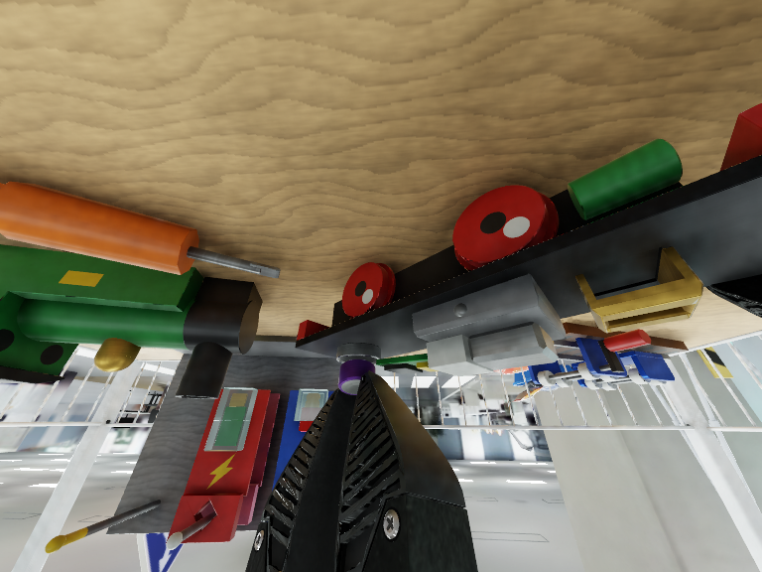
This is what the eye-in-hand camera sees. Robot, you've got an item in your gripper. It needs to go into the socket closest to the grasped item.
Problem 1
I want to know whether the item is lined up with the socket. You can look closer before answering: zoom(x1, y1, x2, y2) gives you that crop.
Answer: zoom(310, 310, 410, 410)
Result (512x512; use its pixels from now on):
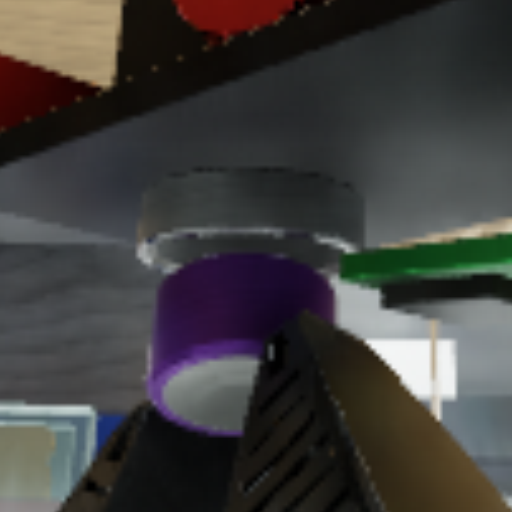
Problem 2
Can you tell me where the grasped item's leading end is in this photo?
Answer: (247, 297)
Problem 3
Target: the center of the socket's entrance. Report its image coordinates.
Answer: (251, 258)
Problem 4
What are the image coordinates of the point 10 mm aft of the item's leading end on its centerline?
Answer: (242, 395)
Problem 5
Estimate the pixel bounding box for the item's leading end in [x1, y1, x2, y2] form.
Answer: [156, 247, 337, 343]
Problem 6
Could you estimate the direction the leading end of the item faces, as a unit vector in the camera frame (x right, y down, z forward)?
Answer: [-0.03, -0.65, 0.76]
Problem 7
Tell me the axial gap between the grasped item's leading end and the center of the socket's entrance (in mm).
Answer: 3.8
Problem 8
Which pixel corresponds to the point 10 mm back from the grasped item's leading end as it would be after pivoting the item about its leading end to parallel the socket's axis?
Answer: (241, 406)
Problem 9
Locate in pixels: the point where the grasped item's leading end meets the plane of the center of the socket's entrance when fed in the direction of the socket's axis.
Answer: (249, 258)
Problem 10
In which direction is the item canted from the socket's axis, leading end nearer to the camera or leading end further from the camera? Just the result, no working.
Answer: further
